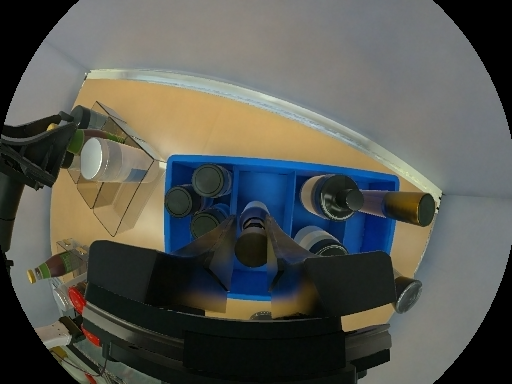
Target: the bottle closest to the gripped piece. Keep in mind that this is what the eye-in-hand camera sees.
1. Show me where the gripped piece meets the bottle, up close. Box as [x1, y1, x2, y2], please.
[200, 200, 300, 300]
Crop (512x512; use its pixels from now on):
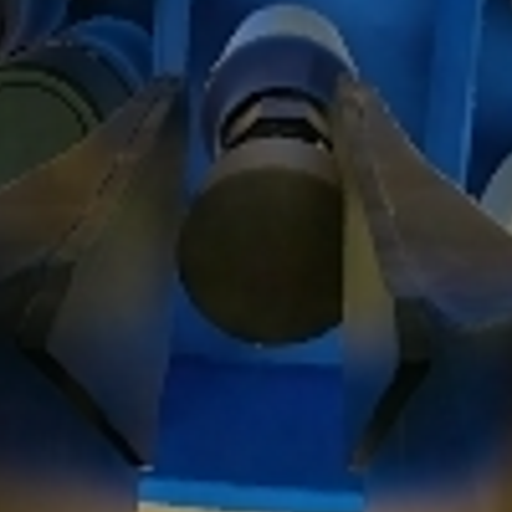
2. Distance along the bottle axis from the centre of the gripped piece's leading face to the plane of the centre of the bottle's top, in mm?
Can't tell exactly when looking along the axis: probably 8 to 25 mm. A side view would help.
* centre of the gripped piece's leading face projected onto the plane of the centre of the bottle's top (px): (279, 190)
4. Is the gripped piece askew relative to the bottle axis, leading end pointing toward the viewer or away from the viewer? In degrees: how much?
0°
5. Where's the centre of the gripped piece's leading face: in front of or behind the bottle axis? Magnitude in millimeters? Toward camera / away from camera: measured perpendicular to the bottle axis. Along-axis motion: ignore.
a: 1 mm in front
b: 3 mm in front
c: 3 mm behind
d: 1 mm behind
c
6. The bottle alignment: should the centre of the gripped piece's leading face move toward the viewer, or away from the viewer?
toward
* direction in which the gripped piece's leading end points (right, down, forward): [0.02, -0.03, 1.00]
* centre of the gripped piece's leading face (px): (277, 220)
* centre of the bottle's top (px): (280, 172)
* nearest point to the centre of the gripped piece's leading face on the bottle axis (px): (279, 200)
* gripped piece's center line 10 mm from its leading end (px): (275, 241)
